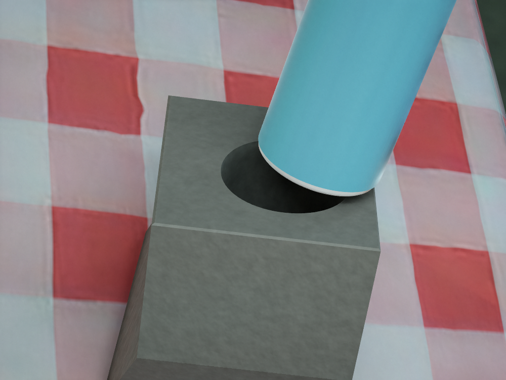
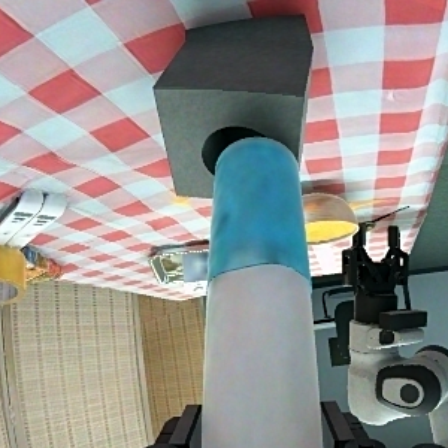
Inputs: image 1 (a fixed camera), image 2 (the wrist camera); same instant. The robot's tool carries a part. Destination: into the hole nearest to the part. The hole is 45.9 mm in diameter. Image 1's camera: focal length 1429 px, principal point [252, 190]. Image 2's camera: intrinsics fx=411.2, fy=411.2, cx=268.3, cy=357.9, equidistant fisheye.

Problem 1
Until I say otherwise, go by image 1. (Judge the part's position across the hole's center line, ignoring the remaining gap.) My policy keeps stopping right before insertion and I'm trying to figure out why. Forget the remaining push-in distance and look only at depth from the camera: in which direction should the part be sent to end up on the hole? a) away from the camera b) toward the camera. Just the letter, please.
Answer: b
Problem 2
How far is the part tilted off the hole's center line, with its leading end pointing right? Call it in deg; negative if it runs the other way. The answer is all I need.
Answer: -10
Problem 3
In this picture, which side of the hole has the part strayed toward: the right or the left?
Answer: It has strayed toward the right.
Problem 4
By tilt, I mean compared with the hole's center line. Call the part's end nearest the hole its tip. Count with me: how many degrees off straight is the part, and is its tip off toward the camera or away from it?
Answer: 4 degrees, toward the camera.
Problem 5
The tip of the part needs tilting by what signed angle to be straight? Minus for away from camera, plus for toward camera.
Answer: -4°
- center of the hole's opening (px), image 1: [285, 175]
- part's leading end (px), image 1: [315, 164]
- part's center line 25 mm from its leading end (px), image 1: [339, 103]
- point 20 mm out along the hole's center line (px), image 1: [293, 127]
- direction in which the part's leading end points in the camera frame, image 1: [-0.30, 0.82, 0.49]
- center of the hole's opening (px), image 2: [240, 158]
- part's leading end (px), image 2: [256, 166]
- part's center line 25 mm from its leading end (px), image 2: [257, 196]
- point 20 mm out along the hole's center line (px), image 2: [233, 182]
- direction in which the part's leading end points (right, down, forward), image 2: [-0.03, -0.91, 0.41]
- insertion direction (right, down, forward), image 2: [0.15, -0.92, 0.36]
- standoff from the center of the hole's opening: 6.1 mm
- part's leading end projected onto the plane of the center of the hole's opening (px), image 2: [258, 159]
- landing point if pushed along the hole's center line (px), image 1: [313, 178]
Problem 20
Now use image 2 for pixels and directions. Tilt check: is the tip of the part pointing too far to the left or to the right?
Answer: left
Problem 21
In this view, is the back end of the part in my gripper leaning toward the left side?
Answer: No
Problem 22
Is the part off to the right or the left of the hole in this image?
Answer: The right
